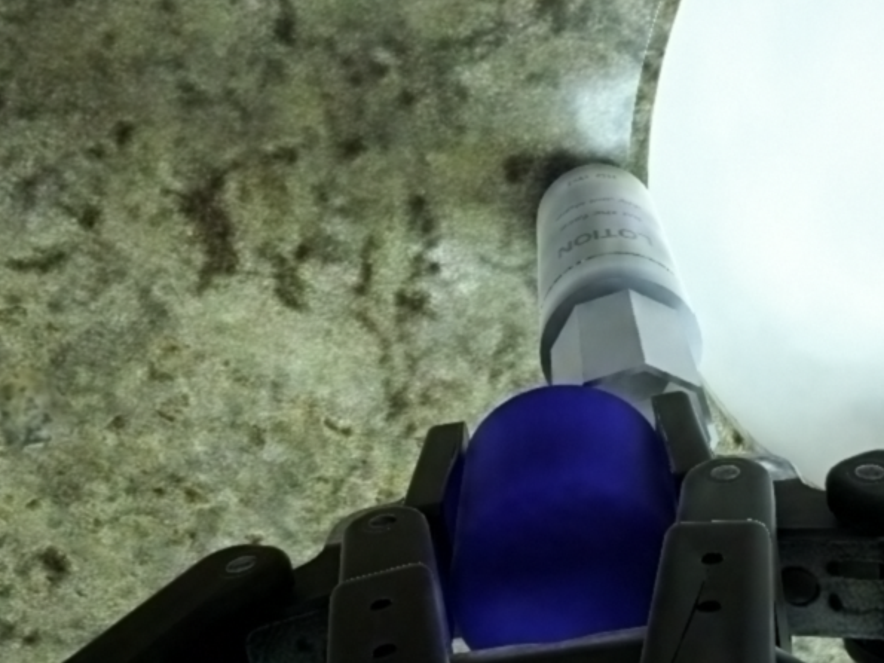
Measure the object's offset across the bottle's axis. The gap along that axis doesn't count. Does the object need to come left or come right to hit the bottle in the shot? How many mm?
Right, 13.9 mm
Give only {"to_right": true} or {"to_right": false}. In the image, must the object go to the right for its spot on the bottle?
{"to_right": true}
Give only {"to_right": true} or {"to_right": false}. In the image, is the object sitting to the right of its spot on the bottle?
{"to_right": false}
